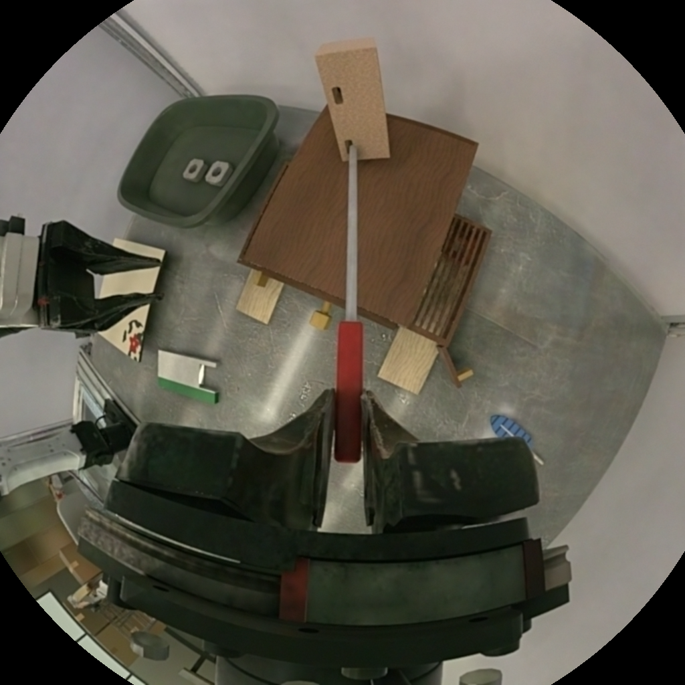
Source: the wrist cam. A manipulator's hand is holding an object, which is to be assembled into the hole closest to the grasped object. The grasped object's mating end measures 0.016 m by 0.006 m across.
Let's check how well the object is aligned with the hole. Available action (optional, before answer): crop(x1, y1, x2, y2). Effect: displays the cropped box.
crop(300, 100, 400, 200)
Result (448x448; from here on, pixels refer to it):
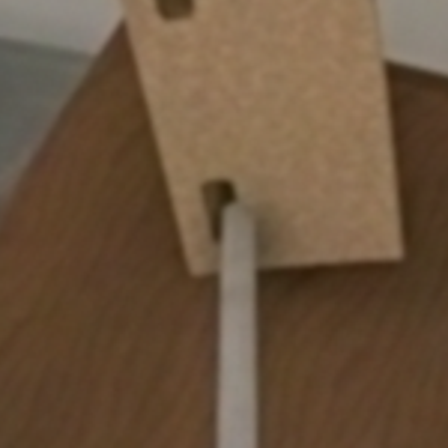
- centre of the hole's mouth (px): (222, 211)
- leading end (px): (238, 233)
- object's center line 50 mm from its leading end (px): (237, 387)
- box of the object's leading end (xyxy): [223, 202, 253, 263]
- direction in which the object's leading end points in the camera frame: [0.03, -0.96, 0.27]
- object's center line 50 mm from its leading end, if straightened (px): (230, 381)
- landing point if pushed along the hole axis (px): (239, 220)
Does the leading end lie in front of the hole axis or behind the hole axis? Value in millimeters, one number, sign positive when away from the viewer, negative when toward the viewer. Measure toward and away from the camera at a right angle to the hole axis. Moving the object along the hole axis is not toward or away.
2.0
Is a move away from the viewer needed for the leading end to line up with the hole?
no
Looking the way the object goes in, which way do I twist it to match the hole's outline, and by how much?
Counterclockwise, 9°
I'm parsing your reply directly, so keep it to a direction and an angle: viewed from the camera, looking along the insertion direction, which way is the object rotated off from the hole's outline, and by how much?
clockwise 9°
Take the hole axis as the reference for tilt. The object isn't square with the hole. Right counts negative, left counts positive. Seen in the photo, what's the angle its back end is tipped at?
-2°
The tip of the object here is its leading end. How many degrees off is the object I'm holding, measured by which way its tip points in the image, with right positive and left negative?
-2°
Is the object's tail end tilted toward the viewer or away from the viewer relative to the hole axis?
away
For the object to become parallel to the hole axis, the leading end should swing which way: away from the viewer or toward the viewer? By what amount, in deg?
away, 2°
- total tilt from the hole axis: 2°
